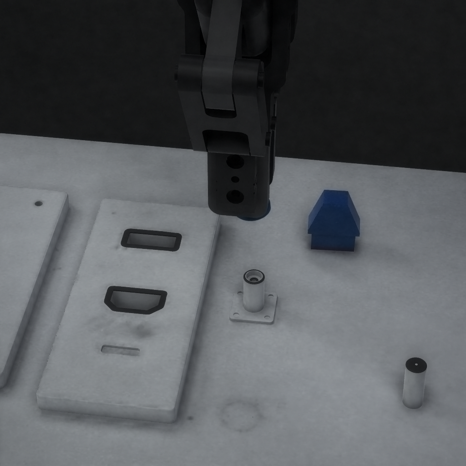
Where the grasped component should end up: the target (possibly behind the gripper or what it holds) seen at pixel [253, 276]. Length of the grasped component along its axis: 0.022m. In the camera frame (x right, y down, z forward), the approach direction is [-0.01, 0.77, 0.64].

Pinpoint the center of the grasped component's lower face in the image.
[252, 210]
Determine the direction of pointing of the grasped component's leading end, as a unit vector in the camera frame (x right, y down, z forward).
[0.12, 0.77, 0.62]
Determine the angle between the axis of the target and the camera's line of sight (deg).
49
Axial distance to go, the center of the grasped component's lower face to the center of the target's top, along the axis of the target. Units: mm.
25.9 mm
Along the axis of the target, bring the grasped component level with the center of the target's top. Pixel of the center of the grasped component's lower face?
[251, 261]
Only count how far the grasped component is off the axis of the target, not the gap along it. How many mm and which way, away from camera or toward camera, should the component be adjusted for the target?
8.4 mm toward the camera.
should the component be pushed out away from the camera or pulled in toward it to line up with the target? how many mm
pulled in toward the camera, 8.4 mm
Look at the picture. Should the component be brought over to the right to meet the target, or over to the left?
right
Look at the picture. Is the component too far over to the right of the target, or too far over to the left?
left
